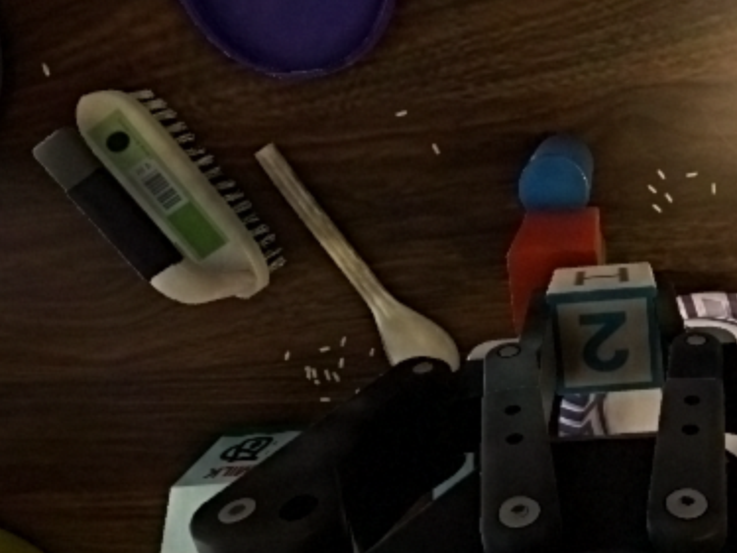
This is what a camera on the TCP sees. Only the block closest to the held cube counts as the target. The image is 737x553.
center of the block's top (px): (554, 294)
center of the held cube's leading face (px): (605, 310)
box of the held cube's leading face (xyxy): [553, 260, 655, 358]
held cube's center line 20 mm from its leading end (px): (605, 330)
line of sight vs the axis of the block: 22 degrees
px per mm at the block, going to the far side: 2.8
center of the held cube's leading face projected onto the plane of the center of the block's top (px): (605, 300)
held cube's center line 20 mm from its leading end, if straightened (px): (605, 337)
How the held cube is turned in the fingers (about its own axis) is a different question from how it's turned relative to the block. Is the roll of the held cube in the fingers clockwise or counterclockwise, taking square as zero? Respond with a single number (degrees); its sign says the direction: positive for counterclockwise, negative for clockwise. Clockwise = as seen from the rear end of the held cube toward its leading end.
+1
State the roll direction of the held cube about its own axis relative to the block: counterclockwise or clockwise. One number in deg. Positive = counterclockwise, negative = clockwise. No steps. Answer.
+2
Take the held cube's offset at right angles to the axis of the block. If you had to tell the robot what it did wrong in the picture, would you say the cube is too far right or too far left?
I'd say it's too far right.
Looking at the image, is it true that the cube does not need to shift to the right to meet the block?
Yes
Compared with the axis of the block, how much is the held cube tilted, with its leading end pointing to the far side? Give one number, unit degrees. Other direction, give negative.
+6
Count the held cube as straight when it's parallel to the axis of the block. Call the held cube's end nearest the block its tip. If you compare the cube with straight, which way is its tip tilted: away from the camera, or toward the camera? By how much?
Away from the camera, 6 degrees
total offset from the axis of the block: 17 mm
